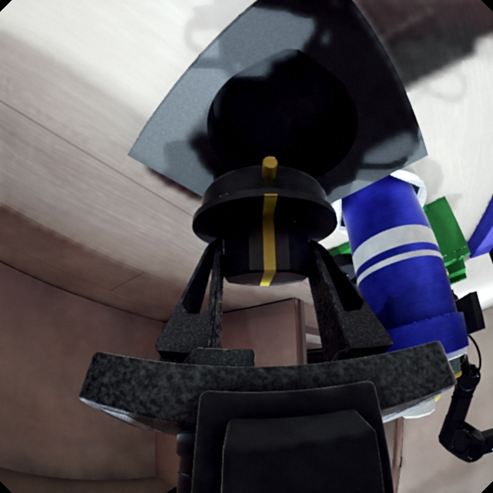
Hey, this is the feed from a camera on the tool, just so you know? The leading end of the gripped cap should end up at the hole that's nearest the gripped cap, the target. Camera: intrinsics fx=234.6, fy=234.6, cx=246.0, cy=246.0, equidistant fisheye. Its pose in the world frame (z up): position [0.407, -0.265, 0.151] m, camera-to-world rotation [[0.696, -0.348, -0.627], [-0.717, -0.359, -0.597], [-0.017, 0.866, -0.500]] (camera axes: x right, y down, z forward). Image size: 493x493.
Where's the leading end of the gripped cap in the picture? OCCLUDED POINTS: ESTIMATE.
(264,199)

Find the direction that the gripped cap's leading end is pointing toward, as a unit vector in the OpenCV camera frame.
[0.00, -0.95, 0.30]

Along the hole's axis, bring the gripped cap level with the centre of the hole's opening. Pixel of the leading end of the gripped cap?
(263,177)

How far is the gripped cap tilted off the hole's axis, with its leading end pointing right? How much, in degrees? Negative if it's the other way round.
1

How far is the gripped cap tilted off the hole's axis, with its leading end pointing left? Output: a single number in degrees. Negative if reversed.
-1

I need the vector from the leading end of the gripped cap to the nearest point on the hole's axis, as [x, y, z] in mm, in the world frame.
[31.0, 17.0, 0.0]

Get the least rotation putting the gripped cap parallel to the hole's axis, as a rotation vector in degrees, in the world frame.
[-10, 8, 0]

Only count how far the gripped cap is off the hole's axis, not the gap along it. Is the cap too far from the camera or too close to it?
Too far from the camera, by 32.2 mm.

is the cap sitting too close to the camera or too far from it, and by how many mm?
too far from the camera, 32.2 mm

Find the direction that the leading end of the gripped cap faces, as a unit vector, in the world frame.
[0.14, 0.16, -0.98]

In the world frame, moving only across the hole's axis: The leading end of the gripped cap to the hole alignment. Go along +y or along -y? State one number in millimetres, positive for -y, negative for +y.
-17.0

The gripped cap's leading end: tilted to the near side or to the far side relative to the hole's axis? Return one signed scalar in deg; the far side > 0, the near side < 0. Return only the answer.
-12

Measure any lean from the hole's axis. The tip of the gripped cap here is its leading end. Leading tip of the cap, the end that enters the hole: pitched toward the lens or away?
Toward the lens

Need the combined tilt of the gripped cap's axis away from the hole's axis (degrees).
12
